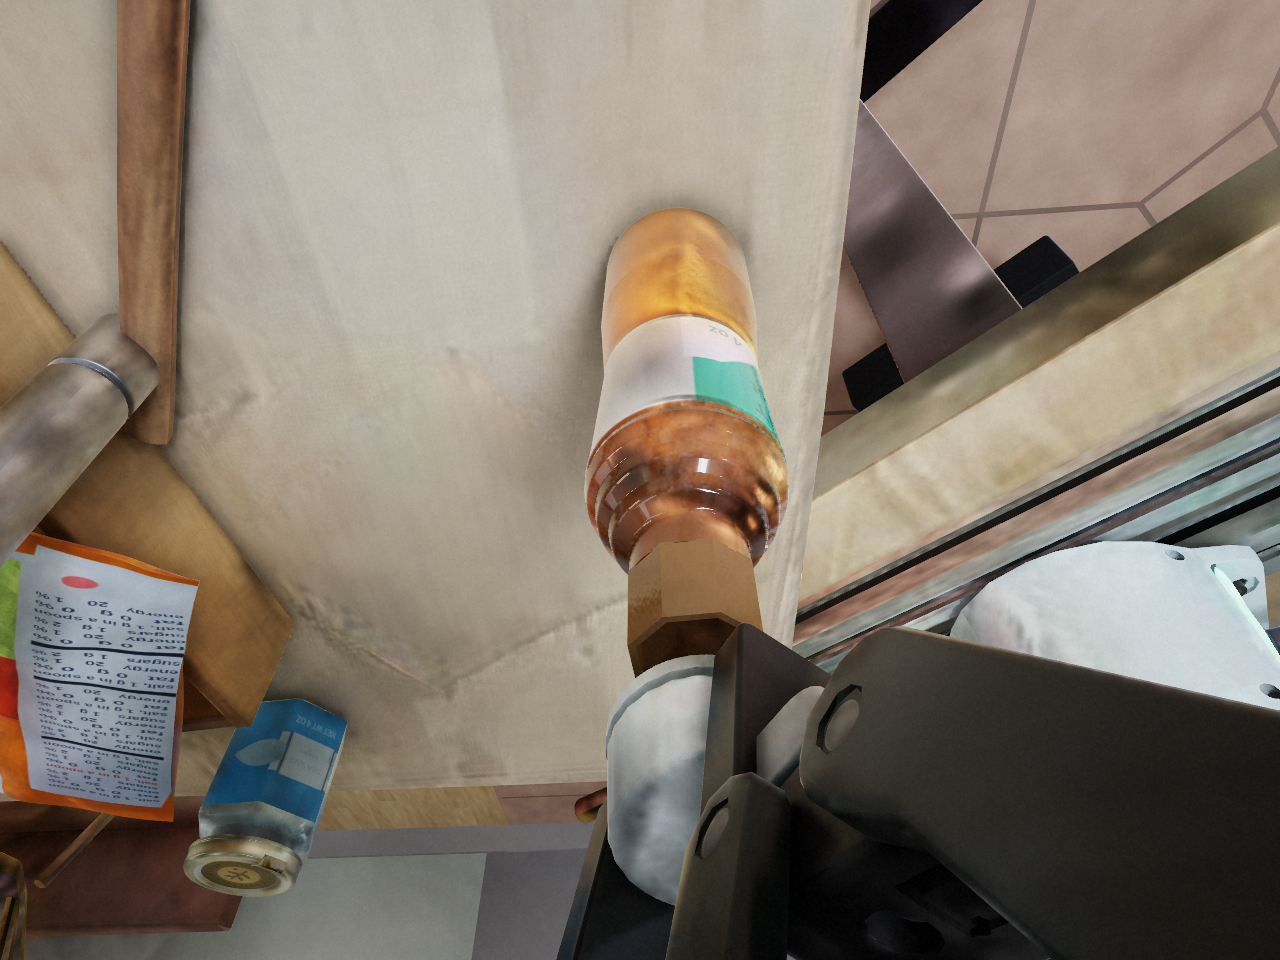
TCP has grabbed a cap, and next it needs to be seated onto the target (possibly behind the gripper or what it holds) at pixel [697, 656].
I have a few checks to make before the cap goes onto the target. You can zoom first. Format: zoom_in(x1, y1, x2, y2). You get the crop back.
zoom_in(510, 530, 850, 870)
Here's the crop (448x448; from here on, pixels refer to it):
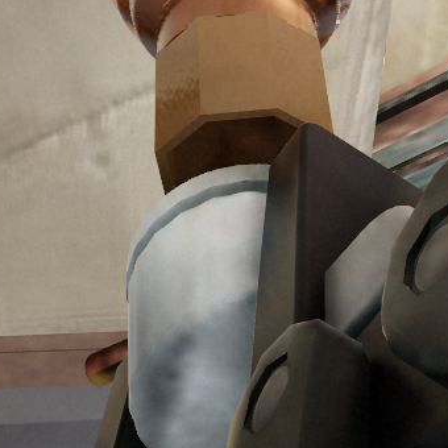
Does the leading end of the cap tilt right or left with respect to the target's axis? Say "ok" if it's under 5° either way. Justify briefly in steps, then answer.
Leading end at (252, 269)
10 mm back along its center line: (260, 332)
If it were straight, that would be at (258, 352)
The difference has a component of 3.0 px right
At about 9.21 px/mm, that's 3.0 / 9.21 = 0.3 mm
Its tail end leans asin(0.3 / 10) = 2° that way, so its leading end points left
=> ok
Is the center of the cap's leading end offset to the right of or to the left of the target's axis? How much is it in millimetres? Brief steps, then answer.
Leading end at (252, 269), target at (246, 166)
Gap along the axis ≈ 14.4 mm
Pushed straight on, it lands at (245, 166)
Its miss has a component of 1.0 px left
Scale that way ≈ 7.8 px/mm
Offset = 1.0 / 7.8 = 0.1 mm
=> 0.1 mm left
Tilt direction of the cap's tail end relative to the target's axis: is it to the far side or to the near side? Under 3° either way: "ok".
Near side
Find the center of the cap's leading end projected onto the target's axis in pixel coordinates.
(253, 269)
